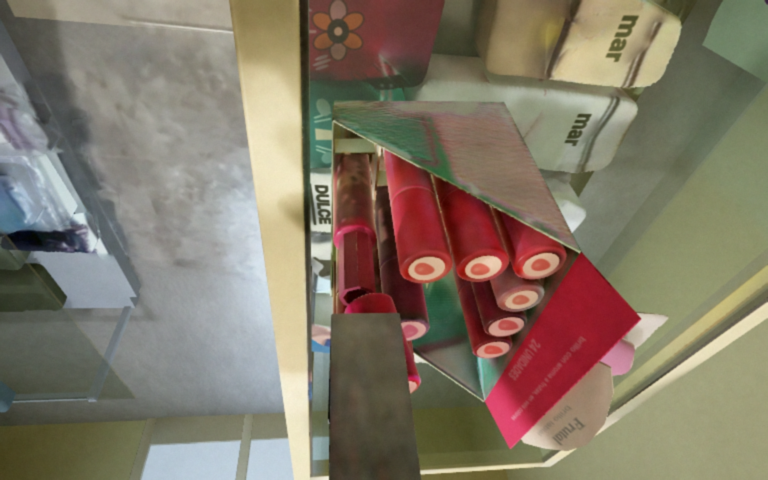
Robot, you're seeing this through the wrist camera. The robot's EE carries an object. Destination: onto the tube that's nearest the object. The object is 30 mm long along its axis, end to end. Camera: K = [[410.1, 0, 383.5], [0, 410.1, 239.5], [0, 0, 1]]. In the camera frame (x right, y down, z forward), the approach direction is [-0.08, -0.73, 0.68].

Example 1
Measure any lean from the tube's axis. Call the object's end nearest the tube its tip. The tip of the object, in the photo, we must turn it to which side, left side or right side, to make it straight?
right

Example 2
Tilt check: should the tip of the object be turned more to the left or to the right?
right

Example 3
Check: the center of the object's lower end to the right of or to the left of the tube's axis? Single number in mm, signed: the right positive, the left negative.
3.6

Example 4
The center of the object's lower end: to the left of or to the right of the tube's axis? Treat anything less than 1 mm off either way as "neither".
right

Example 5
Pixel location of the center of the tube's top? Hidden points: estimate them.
(357, 297)

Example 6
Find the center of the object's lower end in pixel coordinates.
(368, 306)

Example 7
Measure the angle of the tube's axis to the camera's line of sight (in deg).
55 degrees

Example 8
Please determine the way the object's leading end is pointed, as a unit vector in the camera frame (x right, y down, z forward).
[-0.27, -0.73, 0.63]

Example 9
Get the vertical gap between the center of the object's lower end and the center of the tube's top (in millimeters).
4.6 mm

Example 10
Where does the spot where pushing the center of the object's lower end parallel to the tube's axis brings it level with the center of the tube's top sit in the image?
(367, 295)

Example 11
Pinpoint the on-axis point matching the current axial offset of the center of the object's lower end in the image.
(358, 308)
